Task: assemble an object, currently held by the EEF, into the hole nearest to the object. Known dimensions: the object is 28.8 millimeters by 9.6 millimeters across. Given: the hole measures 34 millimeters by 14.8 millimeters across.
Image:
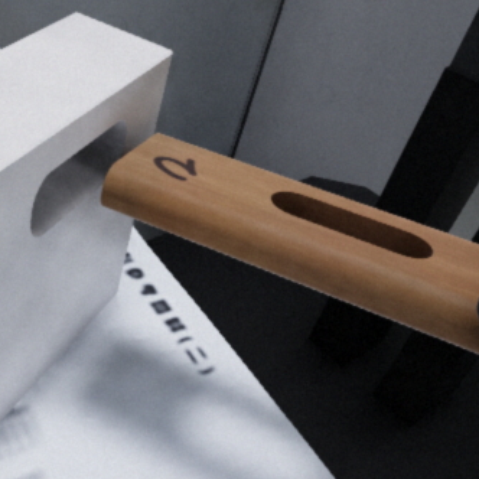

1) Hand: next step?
Swing the object's back end 5 deg toward the bottom of the picture, pivoting on its leading end. Twist it 8 deg anticlockwise, as seen from its back end. Move the object 6 mm toward the bottom of the picture and 12 mm nearer to the camera. Then push it straight in.
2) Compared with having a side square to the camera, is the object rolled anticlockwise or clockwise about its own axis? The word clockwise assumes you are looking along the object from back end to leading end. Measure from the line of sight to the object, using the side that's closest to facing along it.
Anticlockwise
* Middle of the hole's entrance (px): (81, 176)
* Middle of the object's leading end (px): (132, 167)
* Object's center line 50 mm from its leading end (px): (369, 255)
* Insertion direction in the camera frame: [-0.84, -0.44, 0.32]
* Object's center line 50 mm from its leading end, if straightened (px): (360, 275)
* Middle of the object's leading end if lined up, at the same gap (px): (100, 185)
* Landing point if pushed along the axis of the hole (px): (114, 159)
